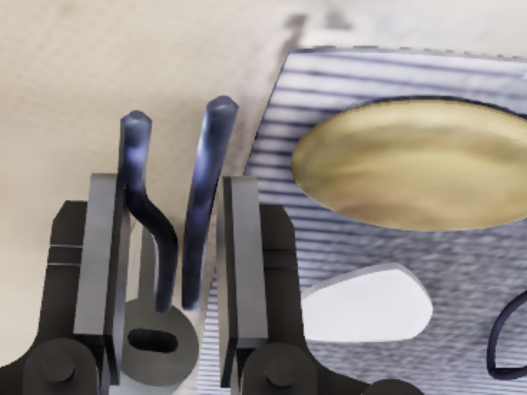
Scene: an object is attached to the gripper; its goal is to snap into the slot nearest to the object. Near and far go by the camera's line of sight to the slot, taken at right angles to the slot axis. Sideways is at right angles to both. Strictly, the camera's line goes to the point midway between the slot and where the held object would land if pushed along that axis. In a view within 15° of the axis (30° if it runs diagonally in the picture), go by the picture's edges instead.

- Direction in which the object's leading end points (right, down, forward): [-0.04, 0.48, 0.88]
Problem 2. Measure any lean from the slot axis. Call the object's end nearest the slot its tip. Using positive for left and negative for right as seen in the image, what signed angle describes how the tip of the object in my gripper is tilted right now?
-13°
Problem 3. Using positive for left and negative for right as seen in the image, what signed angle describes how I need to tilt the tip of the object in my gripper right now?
13°
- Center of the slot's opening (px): (153, 340)
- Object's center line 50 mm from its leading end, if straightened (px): (255, 195)
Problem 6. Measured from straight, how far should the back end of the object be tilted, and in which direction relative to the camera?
8°, away from the camera
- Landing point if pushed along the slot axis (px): (160, 331)
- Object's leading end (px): (175, 308)
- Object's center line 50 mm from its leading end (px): (189, 188)
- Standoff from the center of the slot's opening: 13 mm
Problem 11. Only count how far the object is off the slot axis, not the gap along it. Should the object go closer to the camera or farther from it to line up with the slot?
Closer
